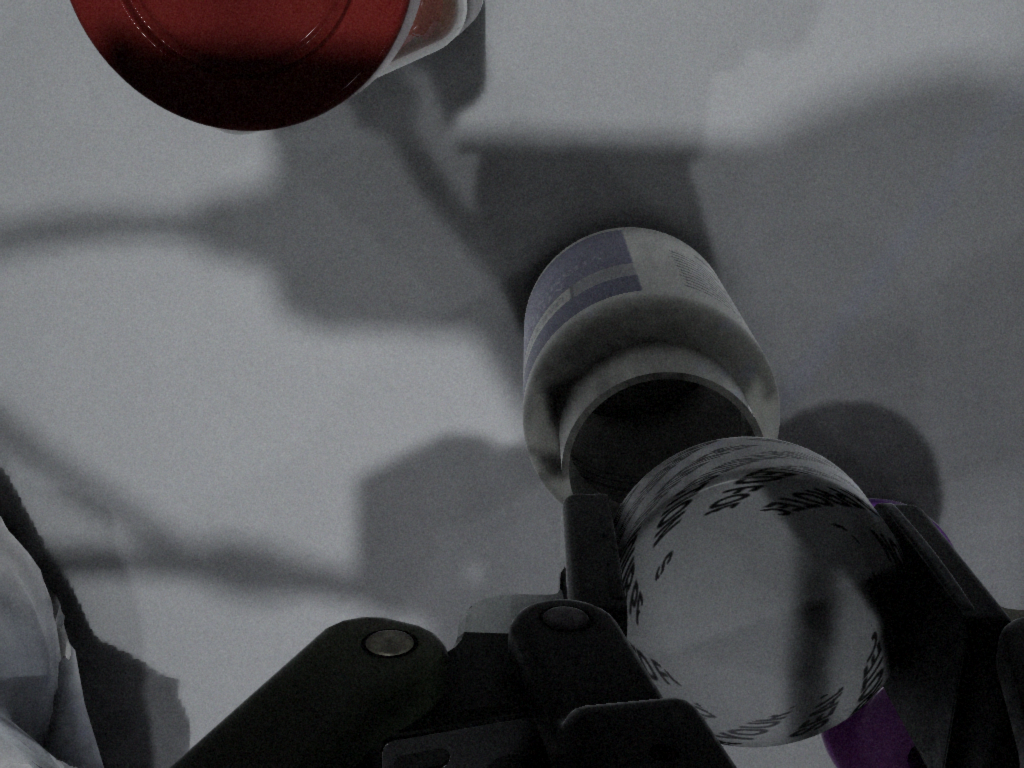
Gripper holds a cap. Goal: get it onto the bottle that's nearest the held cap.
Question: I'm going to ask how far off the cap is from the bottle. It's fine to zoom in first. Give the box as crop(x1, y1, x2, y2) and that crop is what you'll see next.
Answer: crop(454, 198, 1024, 768)
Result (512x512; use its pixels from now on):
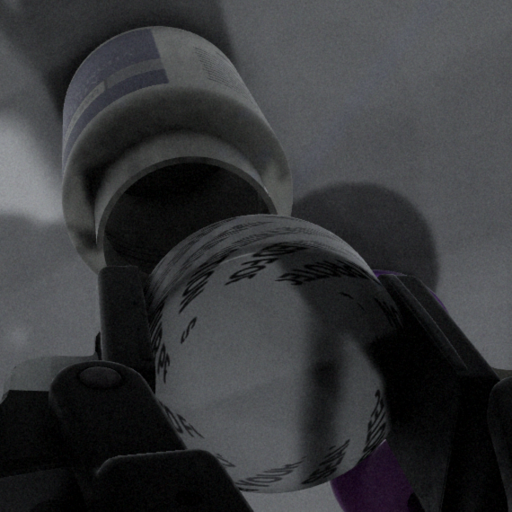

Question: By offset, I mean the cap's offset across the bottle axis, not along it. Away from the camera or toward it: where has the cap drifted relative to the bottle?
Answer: Away from it

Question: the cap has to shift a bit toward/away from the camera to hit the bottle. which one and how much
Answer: toward, 5.4 mm

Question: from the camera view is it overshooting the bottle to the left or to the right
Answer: to the right

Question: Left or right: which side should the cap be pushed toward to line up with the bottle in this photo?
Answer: left

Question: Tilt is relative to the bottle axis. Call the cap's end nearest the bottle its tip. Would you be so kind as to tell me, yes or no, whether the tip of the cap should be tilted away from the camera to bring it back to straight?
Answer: No

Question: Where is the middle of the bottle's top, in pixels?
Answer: (188, 243)

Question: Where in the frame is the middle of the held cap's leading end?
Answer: (255, 328)

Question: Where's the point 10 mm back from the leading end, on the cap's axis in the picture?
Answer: (267, 356)

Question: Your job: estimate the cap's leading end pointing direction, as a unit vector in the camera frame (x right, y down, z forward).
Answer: [0.02, -0.27, 0.96]

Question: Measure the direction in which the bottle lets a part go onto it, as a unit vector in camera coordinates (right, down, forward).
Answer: [0.01, -0.34, 0.94]

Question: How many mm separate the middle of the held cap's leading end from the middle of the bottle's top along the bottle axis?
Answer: 26.3 mm

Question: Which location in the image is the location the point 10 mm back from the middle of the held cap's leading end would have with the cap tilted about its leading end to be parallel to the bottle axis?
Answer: (267, 360)

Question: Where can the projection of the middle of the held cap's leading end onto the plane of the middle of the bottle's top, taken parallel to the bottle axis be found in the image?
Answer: (231, 258)
